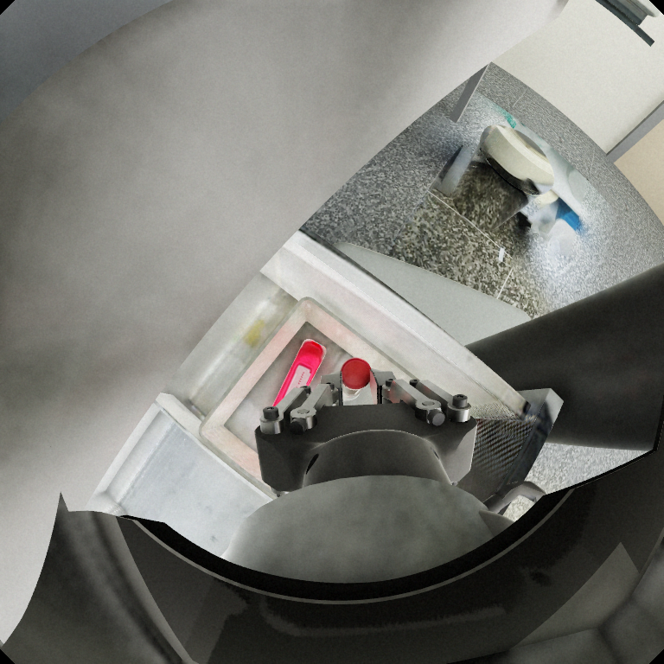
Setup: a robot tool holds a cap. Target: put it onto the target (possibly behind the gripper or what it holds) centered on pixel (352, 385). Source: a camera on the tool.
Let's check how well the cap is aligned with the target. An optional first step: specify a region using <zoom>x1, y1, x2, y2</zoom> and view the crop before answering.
<zoom>310, 340, 410, 440</zoom>
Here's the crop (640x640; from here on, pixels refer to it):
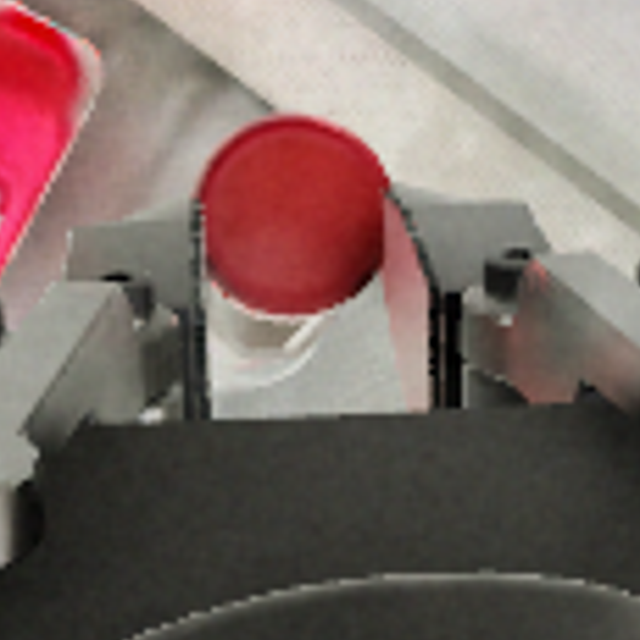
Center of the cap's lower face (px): [289, 224]
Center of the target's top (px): [269, 293]
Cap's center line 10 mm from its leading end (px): [291, 216]
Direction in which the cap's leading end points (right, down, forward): [0.04, 0.22, 0.97]
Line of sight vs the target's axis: 9°
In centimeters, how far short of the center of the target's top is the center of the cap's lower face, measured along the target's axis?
Unclear from nearly end-on: probably 1.10 to 3.70 cm. A side view would settle it.
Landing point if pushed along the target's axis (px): [270, 232]
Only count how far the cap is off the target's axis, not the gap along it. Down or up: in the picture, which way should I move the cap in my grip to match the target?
down
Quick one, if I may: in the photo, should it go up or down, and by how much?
Down, 7.4 mm
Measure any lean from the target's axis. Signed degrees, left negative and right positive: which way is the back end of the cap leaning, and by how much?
-8°
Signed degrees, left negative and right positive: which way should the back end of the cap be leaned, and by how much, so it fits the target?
+8°
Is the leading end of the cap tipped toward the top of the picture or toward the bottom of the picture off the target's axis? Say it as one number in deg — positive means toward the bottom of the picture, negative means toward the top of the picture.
1
